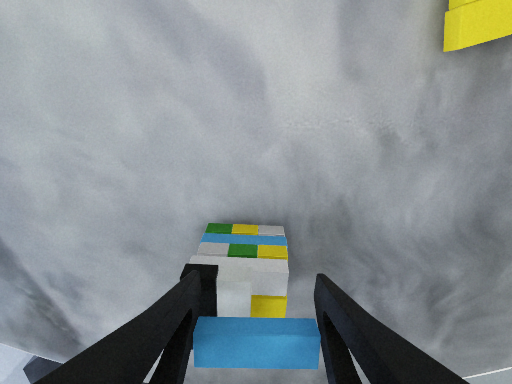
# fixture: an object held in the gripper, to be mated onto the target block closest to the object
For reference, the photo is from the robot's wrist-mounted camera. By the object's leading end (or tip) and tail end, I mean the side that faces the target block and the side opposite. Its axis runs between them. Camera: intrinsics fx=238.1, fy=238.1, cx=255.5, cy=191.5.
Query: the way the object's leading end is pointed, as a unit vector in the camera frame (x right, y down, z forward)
[0.00, -0.19, 0.98]
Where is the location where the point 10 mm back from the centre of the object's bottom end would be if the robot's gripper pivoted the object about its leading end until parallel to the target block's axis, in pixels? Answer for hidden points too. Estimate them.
(256, 356)
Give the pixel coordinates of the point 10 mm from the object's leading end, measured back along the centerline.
(256, 352)
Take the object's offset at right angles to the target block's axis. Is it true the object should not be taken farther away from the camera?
No
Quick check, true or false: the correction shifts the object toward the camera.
False
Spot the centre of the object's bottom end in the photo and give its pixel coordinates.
(256, 332)
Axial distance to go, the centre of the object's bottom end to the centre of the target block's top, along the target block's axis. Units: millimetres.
20.9 mm
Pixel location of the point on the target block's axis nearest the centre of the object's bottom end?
(269, 348)
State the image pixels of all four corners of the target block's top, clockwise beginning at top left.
(250, 298), (287, 299), (285, 321), (249, 320)
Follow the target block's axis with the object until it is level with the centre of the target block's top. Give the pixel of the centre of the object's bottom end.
(257, 295)
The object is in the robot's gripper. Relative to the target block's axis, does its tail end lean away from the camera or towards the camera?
towards
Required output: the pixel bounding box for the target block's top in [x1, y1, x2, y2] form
[249, 298, 287, 321]
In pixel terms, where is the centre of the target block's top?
(268, 310)
